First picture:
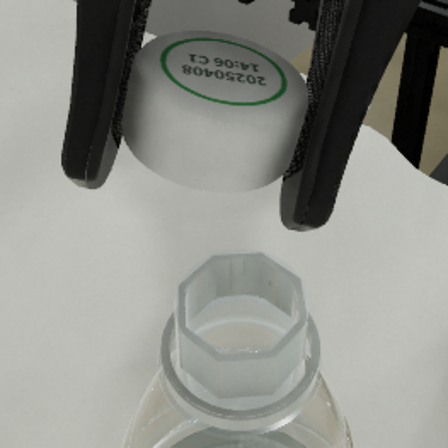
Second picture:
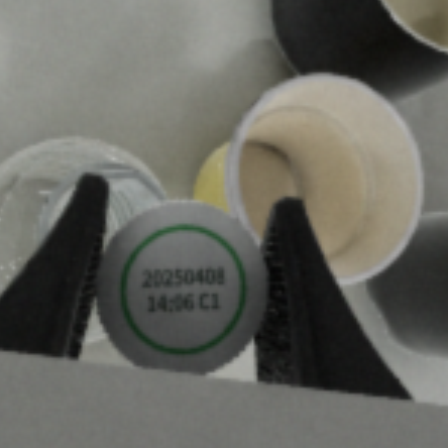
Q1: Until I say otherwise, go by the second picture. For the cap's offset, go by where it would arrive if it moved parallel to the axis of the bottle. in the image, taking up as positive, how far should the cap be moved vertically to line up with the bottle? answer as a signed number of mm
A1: +12 mm

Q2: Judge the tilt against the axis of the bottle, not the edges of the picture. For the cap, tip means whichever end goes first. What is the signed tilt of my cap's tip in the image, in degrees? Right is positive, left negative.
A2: 12°

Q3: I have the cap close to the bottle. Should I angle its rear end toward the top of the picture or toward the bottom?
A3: Top

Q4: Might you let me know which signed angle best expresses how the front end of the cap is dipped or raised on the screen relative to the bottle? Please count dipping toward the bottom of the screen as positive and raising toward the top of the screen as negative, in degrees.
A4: -5°

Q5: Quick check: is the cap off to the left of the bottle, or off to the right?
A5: It's off to the right.

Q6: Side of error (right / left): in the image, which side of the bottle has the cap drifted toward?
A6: Right

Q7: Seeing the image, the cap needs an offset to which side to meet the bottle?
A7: The left
